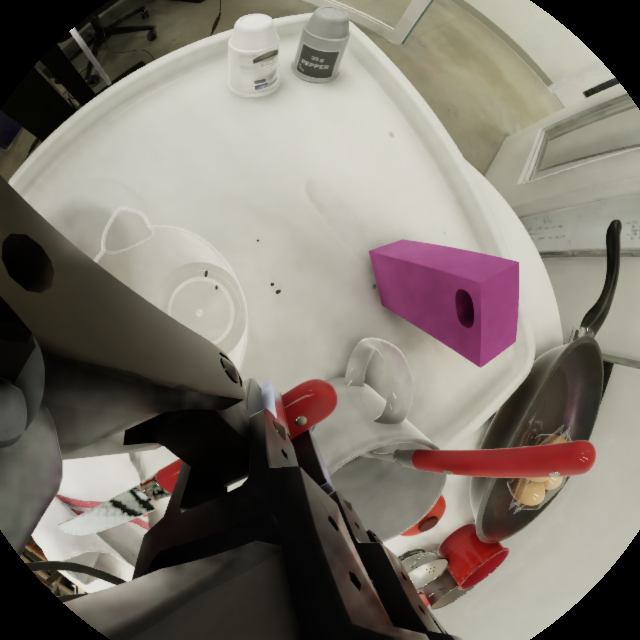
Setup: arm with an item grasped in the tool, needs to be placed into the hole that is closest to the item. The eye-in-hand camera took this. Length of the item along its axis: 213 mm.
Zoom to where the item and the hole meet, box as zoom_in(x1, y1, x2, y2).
zoom_in(220, 160, 520, 460)
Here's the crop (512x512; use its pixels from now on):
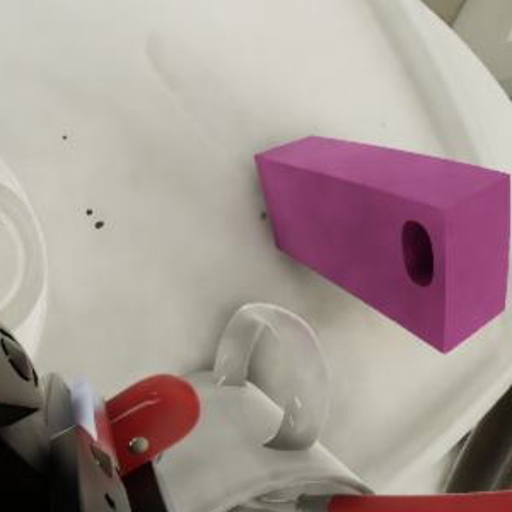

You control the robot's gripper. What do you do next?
Tilt the item's tail end 9° up in the image and 3° towards the camera, pivoting on its leading end. Move the item 5 mm up in the image and 3 mm towards the camera. Then push it straight in.

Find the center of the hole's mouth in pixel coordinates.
(417, 254)

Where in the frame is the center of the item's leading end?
(194, 389)

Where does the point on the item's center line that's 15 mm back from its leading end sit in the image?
(138, 425)

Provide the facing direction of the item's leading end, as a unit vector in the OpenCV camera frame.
[0.84, -0.53, 0.13]

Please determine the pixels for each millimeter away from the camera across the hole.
2.3

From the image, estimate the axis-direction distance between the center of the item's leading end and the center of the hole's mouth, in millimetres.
67 mm

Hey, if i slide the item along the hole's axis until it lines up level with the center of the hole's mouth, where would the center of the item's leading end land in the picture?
(419, 273)
